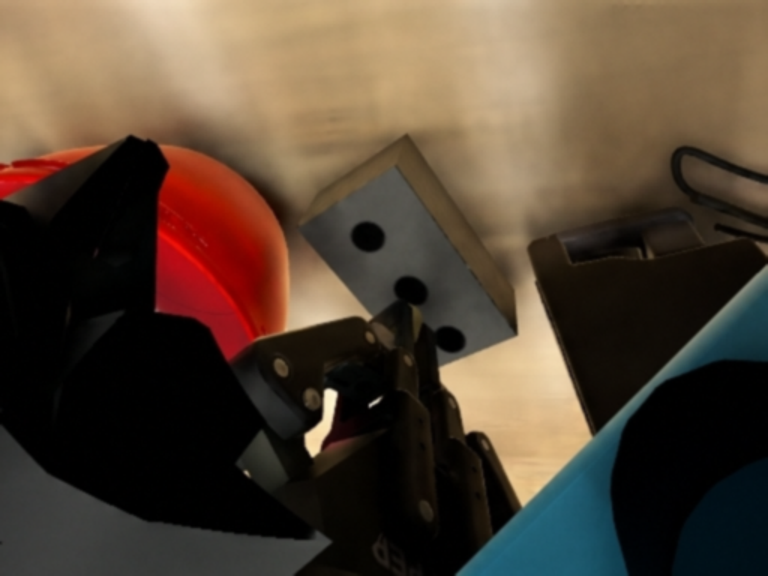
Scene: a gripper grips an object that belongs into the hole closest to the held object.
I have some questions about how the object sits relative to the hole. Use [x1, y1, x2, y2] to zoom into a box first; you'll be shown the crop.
[330, 240, 480, 390]
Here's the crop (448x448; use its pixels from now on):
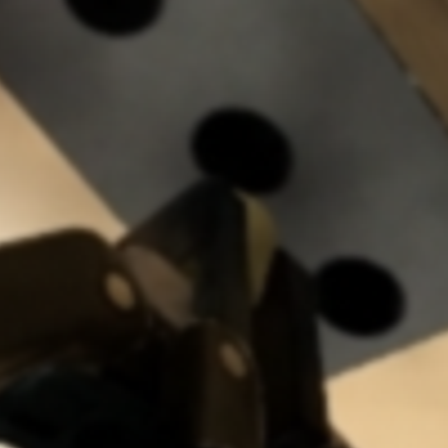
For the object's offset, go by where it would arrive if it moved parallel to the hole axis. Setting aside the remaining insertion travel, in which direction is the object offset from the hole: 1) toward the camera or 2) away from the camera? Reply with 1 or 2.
2
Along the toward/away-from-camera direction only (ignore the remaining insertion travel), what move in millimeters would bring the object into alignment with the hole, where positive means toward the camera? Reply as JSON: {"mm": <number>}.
{"mm": 7.1}
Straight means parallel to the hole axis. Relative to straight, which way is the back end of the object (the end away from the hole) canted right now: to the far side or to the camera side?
Far side
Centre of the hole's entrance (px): [242, 153]
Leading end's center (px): [234, 219]
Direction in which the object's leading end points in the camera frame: [0.27, -0.65, 0.71]
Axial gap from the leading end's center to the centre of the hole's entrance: 6.2 mm
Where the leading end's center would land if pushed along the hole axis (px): [239, 193]
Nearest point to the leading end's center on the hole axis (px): [236, 179]
